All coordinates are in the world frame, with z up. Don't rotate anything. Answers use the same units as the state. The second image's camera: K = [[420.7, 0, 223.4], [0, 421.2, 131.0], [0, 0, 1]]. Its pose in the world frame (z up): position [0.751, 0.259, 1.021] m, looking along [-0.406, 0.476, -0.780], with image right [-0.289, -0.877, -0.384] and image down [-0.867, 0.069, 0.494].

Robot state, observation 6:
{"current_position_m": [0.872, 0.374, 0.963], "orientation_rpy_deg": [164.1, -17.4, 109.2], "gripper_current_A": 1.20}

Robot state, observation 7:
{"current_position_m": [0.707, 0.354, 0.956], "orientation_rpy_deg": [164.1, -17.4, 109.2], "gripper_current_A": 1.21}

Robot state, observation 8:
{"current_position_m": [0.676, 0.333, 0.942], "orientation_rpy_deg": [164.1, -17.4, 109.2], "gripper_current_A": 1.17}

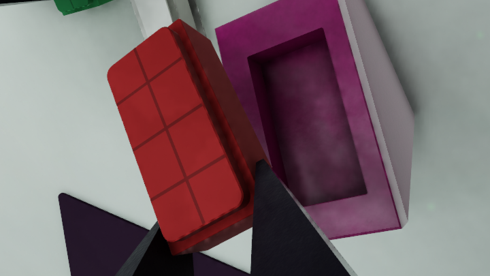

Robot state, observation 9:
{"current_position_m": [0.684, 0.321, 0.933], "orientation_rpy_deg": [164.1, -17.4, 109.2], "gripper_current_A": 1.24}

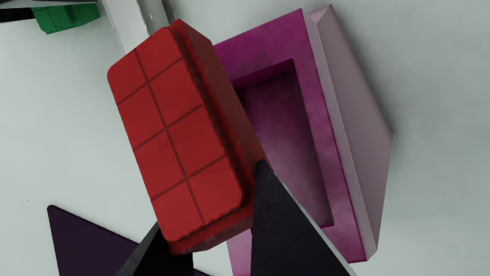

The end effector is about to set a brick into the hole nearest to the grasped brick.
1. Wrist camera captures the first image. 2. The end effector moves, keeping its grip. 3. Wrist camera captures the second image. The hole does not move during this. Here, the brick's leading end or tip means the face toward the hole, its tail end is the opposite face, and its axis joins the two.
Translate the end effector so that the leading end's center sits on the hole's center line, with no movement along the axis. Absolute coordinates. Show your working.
Now at [0.684, 0.321, 0.933]
Move by [-0.002, -0.008, 0.001]
x: 0.684 - 0.002 = 0.682
y: 0.321 - 0.008 = 0.313
z: 0.933 + 0.001 = 0.934
Answer: [0.682, 0.313, 0.934]

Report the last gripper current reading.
1.24 A

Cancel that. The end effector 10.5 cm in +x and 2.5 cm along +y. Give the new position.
[0.789, 0.346, 0.933]

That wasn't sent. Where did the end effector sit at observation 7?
[0.707, 0.354, 0.956]
